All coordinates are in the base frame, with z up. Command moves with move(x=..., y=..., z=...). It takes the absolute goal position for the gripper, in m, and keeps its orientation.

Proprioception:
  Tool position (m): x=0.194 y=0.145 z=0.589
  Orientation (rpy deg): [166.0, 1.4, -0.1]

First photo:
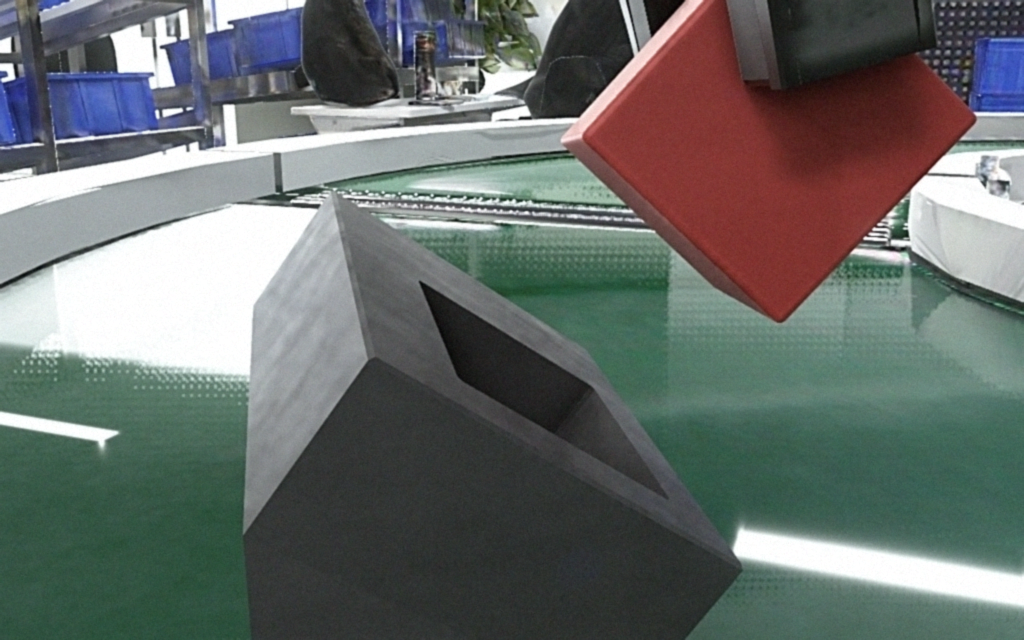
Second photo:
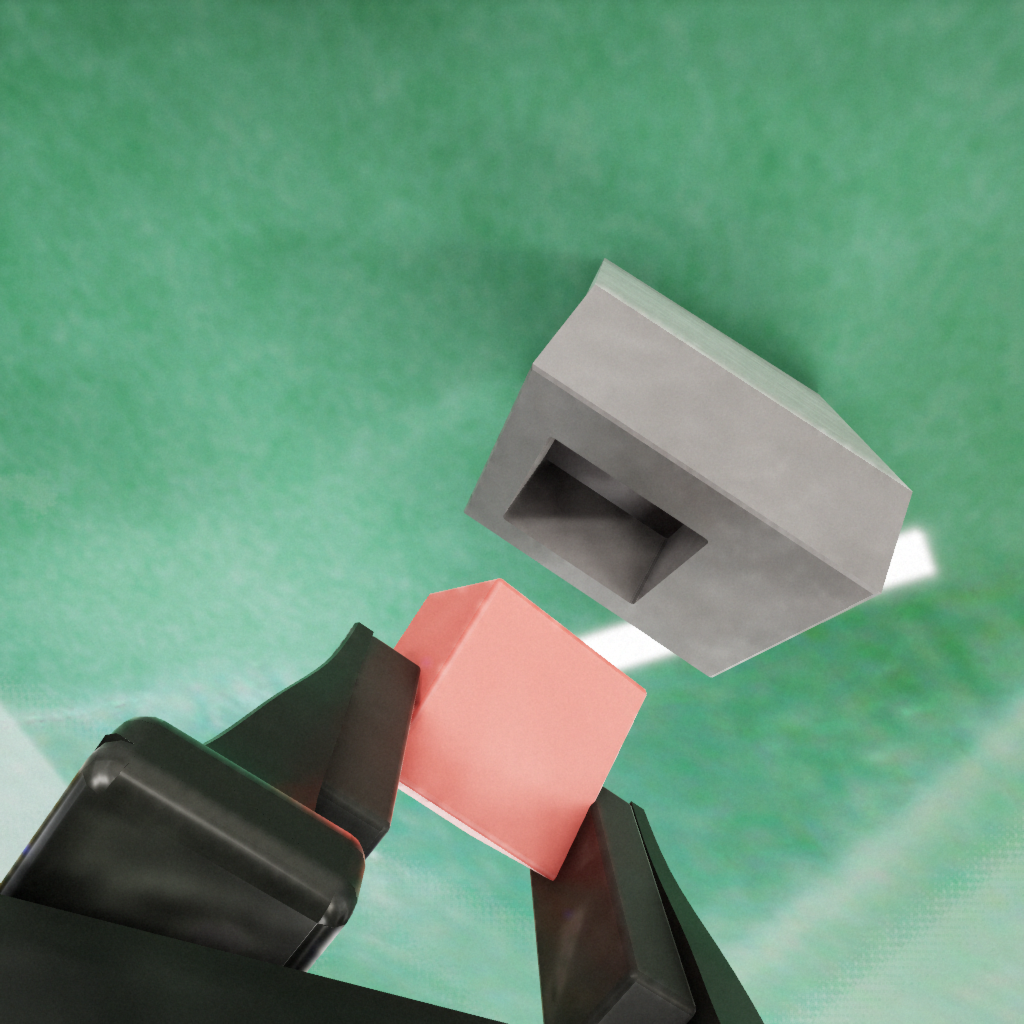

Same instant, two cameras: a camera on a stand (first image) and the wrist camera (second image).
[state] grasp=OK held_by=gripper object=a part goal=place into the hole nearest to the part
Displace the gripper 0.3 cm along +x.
move(x=0.197, y=0.145, z=0.589)
